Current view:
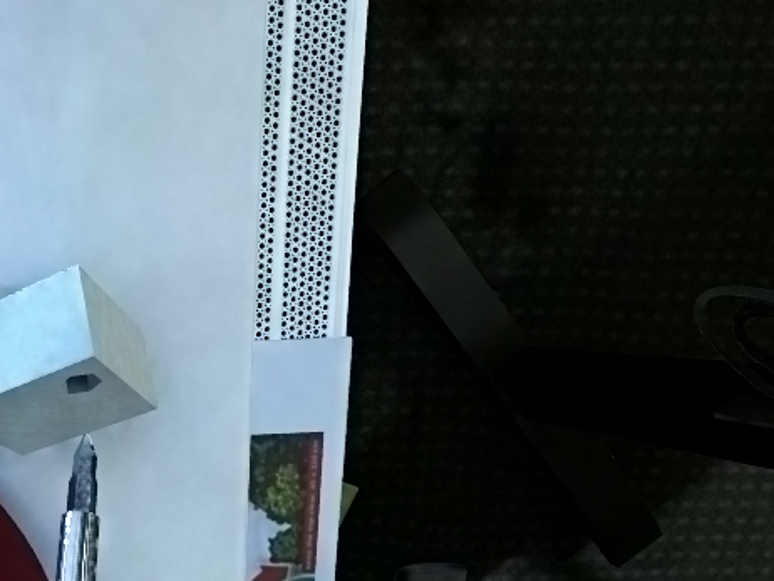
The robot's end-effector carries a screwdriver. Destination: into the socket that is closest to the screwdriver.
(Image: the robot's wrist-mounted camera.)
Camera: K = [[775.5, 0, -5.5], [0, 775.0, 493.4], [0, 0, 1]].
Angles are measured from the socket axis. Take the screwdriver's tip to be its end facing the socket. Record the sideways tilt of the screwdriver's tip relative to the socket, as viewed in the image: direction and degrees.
Right, 12°
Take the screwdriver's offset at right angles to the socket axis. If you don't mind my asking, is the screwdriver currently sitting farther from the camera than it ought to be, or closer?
farther
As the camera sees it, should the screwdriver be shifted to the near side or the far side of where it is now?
the near side
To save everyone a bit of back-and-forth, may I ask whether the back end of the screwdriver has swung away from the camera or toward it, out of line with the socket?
Toward
